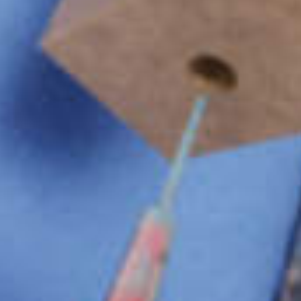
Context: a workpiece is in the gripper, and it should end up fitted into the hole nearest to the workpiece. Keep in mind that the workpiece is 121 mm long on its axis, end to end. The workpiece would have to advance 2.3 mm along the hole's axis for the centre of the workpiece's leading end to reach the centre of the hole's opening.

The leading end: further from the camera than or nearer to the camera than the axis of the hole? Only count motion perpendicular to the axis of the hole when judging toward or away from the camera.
further
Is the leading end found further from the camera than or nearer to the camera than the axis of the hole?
further
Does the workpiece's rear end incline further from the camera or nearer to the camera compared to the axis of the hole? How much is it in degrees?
nearer, 1°
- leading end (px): (202, 99)
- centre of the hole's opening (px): (212, 74)
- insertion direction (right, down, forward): [0.34, -0.87, 0.36]
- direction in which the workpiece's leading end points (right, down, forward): [0.34, -0.86, 0.37]
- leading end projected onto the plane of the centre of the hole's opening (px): (207, 86)
